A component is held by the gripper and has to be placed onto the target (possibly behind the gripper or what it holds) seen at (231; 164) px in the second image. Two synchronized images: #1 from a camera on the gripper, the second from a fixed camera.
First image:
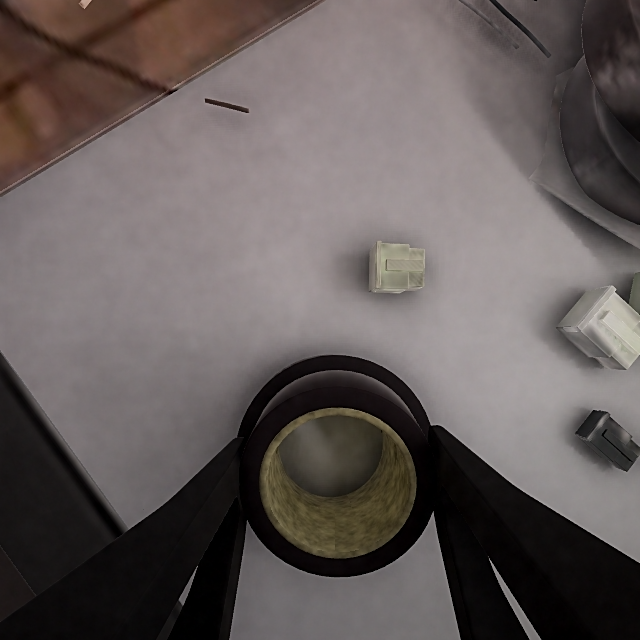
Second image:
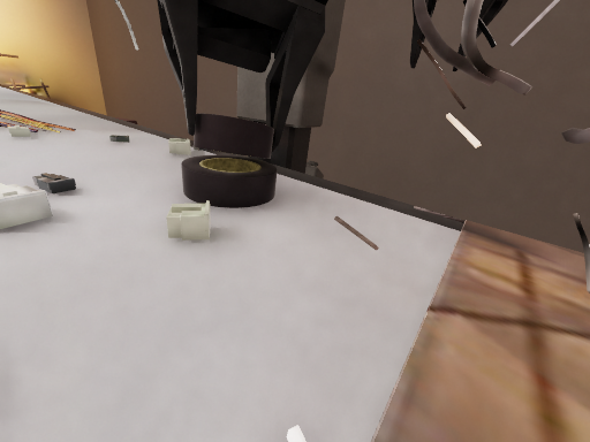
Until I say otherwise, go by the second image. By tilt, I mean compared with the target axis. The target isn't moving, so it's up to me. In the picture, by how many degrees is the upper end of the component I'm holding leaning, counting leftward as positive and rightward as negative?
-4°

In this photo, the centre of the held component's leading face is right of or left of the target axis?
right

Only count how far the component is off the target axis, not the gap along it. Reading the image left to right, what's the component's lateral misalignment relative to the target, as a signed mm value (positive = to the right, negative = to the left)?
+1.2 mm

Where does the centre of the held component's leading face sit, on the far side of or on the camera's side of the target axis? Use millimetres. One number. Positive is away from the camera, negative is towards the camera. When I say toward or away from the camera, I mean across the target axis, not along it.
-3.1

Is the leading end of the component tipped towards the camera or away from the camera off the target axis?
towards

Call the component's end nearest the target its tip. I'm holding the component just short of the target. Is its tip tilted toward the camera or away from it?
Toward the camera.
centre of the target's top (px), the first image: (336, 457)
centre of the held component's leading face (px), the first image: (336, 452)
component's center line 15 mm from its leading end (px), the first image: (337, 477)
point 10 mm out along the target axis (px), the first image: (340, 466)
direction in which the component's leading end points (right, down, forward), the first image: [0.03, -0.10, 0.99]
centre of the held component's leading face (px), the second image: (233, 153)
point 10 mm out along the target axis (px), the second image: (231, 149)
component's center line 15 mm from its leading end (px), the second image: (235, 129)
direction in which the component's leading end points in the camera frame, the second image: [-0.15, 0.96, 0.23]
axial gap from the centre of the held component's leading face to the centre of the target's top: 7.8 mm
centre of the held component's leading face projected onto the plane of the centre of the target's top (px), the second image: (233, 165)
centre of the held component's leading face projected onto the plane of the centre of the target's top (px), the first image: (333, 446)

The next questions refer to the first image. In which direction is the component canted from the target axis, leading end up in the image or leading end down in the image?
up

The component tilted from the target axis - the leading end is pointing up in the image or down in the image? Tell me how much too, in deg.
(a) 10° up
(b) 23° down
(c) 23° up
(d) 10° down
a
